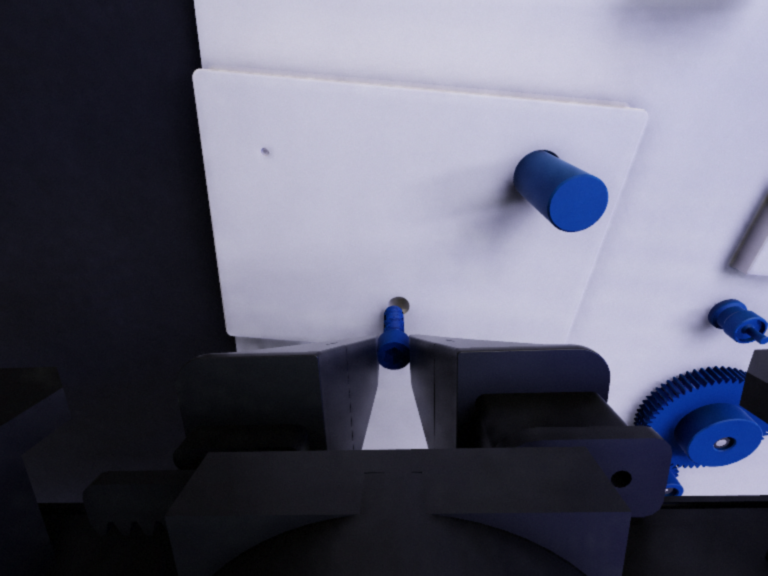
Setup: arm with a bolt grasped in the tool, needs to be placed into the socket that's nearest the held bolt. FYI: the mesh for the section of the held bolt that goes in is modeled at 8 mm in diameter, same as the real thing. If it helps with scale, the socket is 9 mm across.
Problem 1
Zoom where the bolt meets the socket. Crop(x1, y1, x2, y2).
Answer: crop(330, 270, 430, 370)
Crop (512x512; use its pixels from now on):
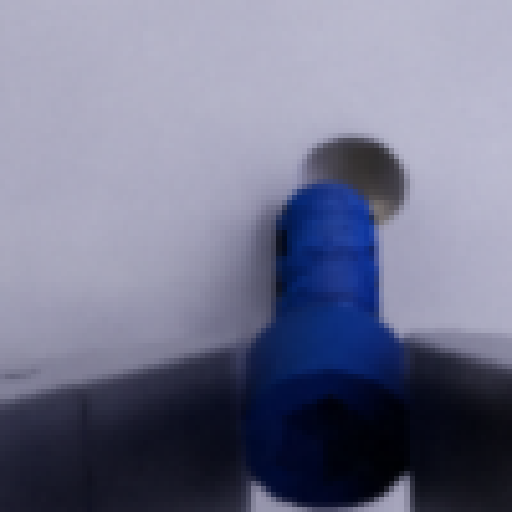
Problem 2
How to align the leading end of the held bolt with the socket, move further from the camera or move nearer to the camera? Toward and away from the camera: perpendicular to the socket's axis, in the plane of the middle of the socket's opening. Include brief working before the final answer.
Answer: Leading end at (326, 224), socket at (350, 186)
Gap along the axis ≈ 2.6 mm
Pushed straight in, it lands at (326, 207)
Its miss has a component of 21.6 px further from the camera
Scale that way ≈ 10.35 px/mm
Offset = 21.6 / 10.35 = 2.1 mm
=> Nearer
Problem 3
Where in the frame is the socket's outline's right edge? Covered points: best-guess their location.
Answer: (405, 186)
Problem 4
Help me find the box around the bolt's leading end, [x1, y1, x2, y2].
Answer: [276, 181, 376, 266]
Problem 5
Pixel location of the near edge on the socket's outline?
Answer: (351, 138)
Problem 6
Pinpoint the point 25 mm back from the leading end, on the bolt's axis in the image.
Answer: (327, 412)
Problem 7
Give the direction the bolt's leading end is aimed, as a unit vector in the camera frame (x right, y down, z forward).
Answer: [0.02, -0.47, 0.88]
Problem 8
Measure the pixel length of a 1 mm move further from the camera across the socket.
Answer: 10.4
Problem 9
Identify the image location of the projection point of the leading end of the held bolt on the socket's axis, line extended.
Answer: (350, 203)
